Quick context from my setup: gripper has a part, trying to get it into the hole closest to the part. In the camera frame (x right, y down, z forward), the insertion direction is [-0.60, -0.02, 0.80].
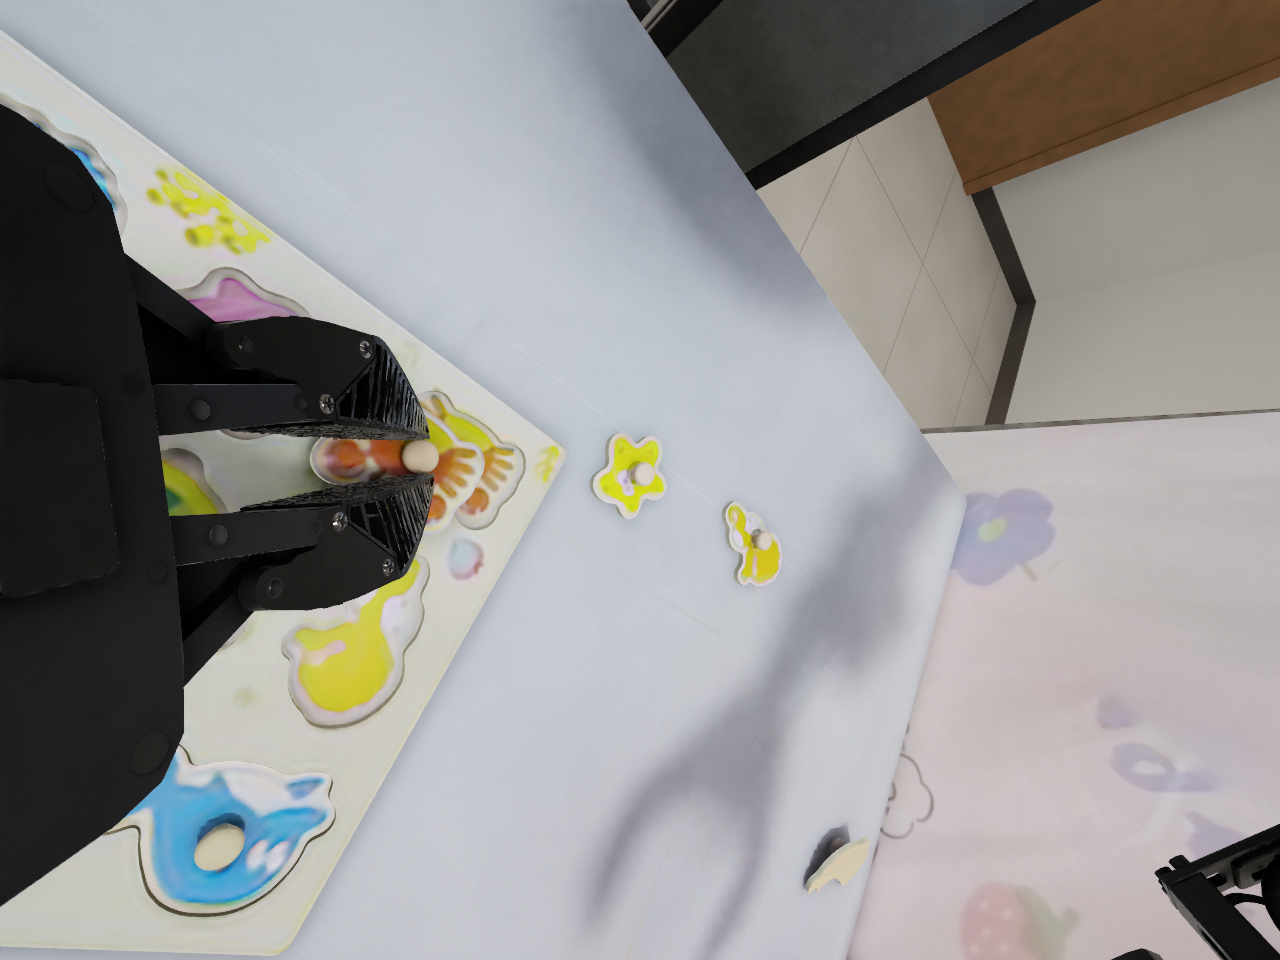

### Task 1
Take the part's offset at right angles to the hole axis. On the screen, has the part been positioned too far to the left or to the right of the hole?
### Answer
It has been positioned too far to the left.
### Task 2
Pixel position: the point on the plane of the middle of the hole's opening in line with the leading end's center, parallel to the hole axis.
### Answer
(397, 460)
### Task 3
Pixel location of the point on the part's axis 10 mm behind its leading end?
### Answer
(413, 460)
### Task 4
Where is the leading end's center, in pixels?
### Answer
(404, 460)
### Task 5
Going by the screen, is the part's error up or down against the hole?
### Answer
The error is up on the screen.
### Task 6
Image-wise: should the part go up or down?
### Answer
Down
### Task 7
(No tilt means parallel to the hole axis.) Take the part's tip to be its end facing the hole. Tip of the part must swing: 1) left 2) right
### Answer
2
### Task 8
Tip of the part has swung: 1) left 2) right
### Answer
1
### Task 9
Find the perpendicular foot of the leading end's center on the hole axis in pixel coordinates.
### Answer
(465, 463)
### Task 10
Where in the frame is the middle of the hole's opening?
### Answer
(456, 463)
